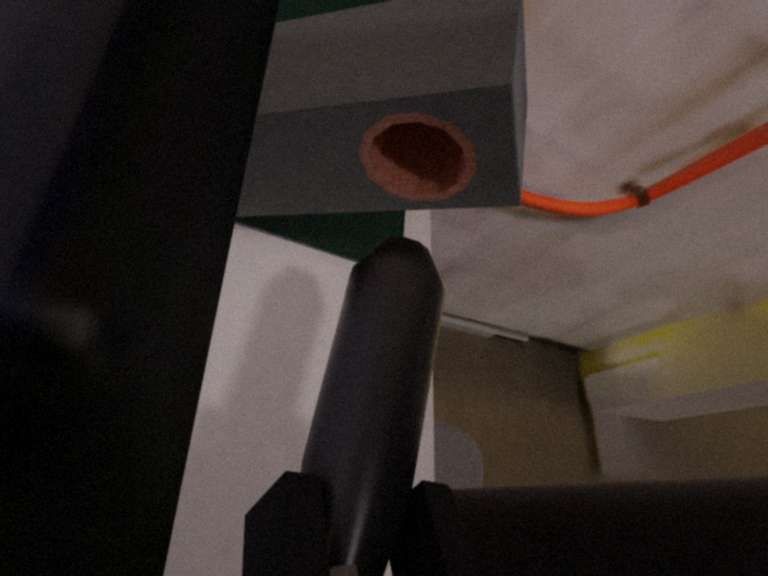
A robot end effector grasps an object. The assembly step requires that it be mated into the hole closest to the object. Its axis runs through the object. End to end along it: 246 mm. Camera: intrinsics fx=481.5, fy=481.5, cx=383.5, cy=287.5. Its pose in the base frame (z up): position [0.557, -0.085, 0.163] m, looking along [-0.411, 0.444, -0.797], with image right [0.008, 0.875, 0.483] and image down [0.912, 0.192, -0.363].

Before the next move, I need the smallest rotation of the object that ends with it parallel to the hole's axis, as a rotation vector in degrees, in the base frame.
[0, -2, -1]
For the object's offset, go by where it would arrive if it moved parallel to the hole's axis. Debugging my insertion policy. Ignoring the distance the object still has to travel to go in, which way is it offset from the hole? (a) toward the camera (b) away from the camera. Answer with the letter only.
b
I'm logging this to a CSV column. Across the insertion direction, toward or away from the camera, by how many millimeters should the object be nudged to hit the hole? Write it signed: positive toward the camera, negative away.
11.9
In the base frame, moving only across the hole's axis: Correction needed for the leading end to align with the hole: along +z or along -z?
+z
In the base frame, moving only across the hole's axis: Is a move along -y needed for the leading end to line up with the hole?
yes
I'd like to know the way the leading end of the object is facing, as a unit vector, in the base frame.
[-0.98, 0.22, 0.03]
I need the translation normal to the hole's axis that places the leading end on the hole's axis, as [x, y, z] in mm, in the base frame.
[-1.4, -6.2, 10.2]
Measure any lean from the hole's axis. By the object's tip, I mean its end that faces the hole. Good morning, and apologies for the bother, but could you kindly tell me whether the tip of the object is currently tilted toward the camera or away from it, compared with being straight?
Toward
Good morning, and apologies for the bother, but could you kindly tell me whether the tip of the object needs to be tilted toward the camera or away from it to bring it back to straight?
Away
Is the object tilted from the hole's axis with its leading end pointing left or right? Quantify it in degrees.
0 degrees
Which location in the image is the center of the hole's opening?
x=416, y=161
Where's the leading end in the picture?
x=403, y=252
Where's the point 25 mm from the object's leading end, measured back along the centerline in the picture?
x=384, y=343
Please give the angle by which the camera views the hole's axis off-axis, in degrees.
45
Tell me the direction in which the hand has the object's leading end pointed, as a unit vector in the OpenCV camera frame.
[0.20, -0.86, 0.47]
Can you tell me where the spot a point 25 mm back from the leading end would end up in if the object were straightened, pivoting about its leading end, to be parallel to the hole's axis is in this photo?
x=384, y=342
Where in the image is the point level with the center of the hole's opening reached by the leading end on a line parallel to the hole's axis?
x=416, y=194
